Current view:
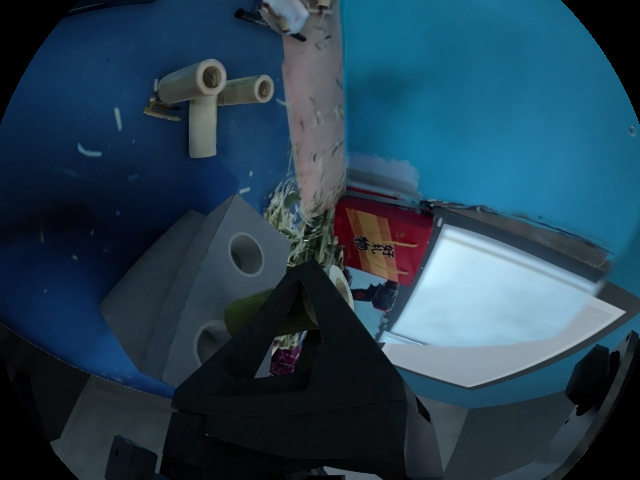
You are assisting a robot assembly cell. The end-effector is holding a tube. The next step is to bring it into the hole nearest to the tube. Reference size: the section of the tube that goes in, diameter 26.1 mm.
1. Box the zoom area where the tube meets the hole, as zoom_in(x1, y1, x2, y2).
zoom_in(160, 240, 360, 440)
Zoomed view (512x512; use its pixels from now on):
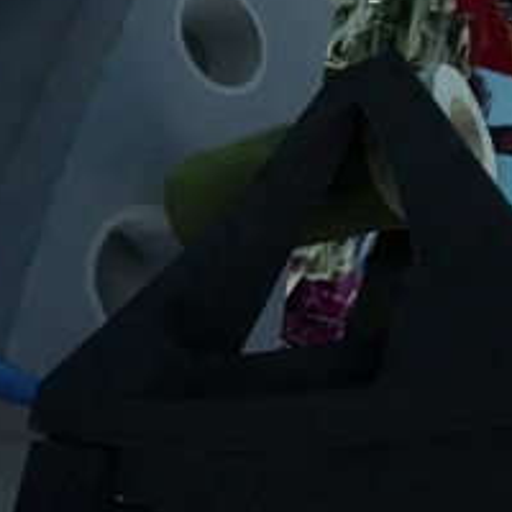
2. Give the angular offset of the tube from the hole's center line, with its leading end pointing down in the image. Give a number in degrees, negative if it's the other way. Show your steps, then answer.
Leading end at (206, 207)
50 mm back along its center line: (398, 156)
If it were straight, that would be at (380, 167)
The difference has a component of 10.0 px up in the image
At about 5.49 px/mm, that's 10.0 / 5.49 = 1.8 mm
Its tail end leans asin(1.8 / 50) = 2° that way, so its leading end points down in the image
So: 2
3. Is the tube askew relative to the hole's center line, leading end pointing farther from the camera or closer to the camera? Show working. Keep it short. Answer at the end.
If it were straight, the tube would be seen about 38° from end-on
It's seen about 46° from end-on
Its tail end leans 46 - 38 = 8° farther from the camera, so its leading end points closer to the camera
So: Closer
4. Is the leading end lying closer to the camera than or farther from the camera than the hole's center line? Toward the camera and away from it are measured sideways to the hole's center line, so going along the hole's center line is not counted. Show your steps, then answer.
Leading end at (206, 207), hole at (153, 280)
Gap along the axis ≈ 15.0 mm
Pushed straight in, it lands at (170, 215)
Its miss has a component of 28.3 px farther from the camera
Scale that way ≈ 3.41 px/mm
Offset = 28.3 / 3.41 = 8.3 mm
So: Farther
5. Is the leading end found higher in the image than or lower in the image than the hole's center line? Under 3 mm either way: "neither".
Higher
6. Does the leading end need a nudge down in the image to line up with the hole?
Yes
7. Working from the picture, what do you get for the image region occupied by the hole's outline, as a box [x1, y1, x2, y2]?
[95, 215, 206, 346]
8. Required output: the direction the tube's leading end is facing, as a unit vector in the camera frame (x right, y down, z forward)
[-0.87, 0.36, 0.32]
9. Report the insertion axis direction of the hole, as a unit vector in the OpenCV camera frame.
[-0.81, 0.36, 0.46]
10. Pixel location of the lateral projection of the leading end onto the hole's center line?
(189, 278)
